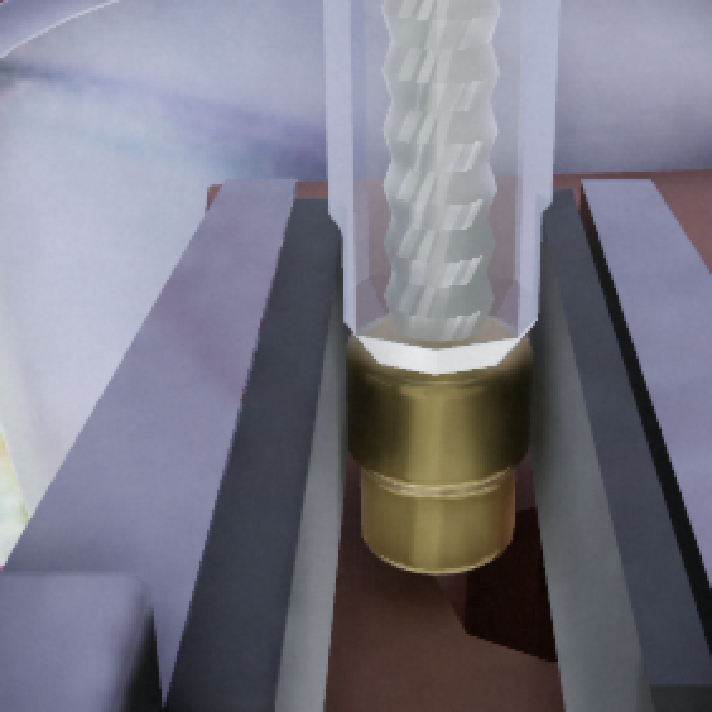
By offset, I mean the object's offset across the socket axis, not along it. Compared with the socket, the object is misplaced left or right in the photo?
Left

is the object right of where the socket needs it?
no

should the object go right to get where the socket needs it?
yes

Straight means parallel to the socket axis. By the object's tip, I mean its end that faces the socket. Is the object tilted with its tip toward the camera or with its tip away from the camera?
It's tilted 9° with its tip toward the camera.
